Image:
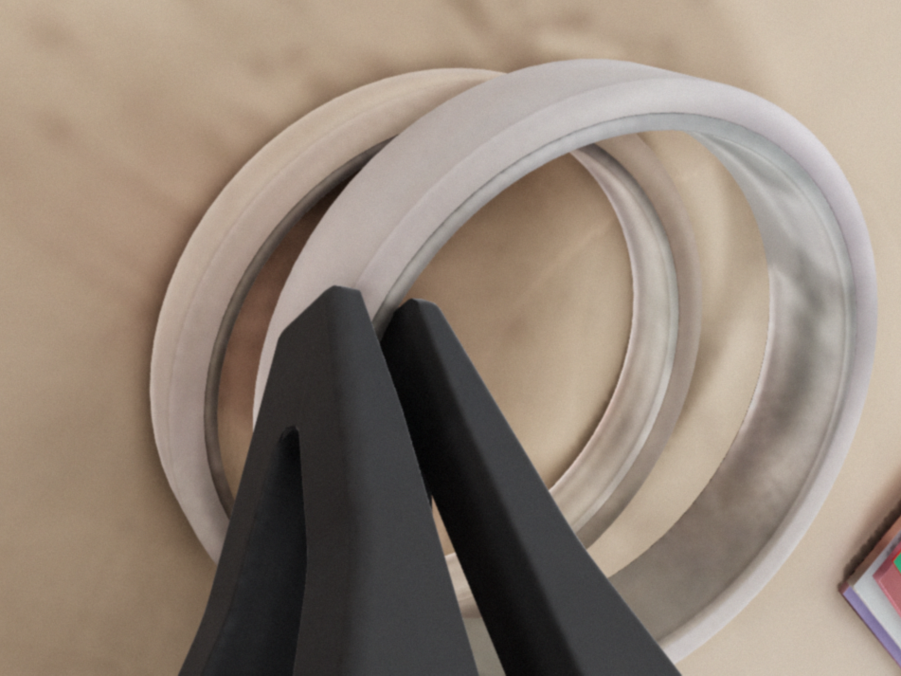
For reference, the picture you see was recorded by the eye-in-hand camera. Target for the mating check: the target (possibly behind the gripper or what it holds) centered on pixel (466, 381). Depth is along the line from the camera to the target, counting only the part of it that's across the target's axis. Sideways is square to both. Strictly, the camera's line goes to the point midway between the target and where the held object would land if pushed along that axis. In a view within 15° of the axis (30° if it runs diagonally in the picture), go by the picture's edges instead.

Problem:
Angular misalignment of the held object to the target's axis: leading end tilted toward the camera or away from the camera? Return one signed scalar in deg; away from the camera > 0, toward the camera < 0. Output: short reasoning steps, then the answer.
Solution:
If it were straight, the held object would be seen about 42° from end-on
It's seen about 41° from end-on
Its back end leans 42 - 41 = 1° toward the camera, so its leading end points away from the camera
Final answer: 1
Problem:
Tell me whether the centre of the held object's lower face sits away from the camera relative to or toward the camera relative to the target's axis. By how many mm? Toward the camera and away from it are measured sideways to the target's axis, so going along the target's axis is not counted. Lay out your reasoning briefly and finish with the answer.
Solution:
Leading end at x=557, y=379, target at x=466, y=381
Gap along the axis ≈ 4.4 mm
Pushed straight on, it lands at x=541, y=368
Its miss has a component of 51.7 px away from the camera
Scale that way ≈ 5.27 px/mm
Offset = 51.7 / 5.27 = 9.8 mm
Final answer: away, 9.8 mm
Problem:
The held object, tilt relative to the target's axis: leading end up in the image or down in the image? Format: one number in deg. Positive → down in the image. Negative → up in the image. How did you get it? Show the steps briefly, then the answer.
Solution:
Leading end at x=557, y=379
10 mm back along its center line: x=595, y=407
If it were straight, that would be at x=596, y=407
The difference has a component of 0.1 px up in the image
At about 7.18 px/mm, that's 0.1 / 7.18 = 0.0 mm
Its back end leans asin(0.0 / 10) = 0° that way
Final answer: 0
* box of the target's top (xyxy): [167, 81, 703, 638]
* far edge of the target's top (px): x=631, y=503
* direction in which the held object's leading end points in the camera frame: [-0.45, -0.33, 0.83]
